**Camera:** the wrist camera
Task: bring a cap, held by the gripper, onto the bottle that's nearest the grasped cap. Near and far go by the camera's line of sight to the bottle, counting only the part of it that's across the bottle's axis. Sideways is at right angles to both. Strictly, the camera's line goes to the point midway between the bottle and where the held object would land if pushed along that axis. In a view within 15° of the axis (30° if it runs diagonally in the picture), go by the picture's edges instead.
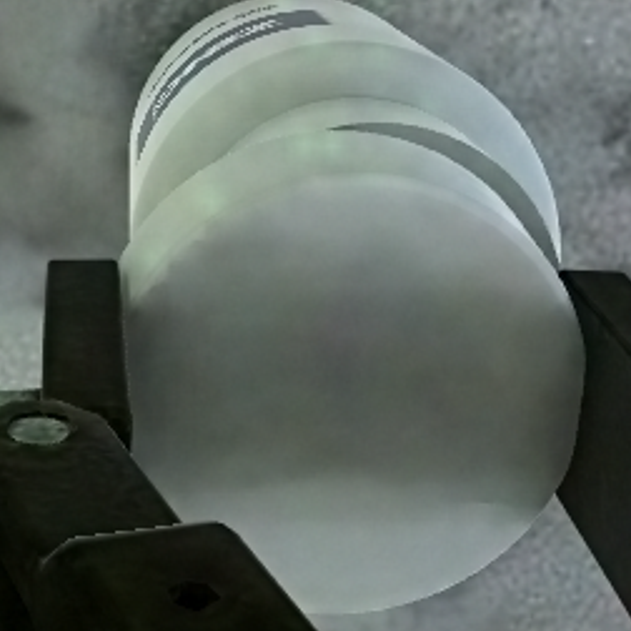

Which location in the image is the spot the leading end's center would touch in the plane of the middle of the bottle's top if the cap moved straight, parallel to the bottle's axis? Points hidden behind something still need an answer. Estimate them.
(315, 323)
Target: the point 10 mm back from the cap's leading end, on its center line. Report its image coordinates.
(341, 389)
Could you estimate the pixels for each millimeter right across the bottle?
9.3
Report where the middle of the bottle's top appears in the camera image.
(374, 308)
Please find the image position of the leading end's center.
(324, 346)
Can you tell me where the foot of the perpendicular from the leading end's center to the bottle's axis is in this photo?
(386, 330)
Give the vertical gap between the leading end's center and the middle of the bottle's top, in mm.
8
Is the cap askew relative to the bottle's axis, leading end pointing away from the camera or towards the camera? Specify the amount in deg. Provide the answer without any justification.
8 degrees towards
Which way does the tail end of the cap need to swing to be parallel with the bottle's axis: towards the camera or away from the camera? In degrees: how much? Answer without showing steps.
8 degrees towards
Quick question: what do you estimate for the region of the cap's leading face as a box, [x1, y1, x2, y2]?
[96, 129, 549, 547]
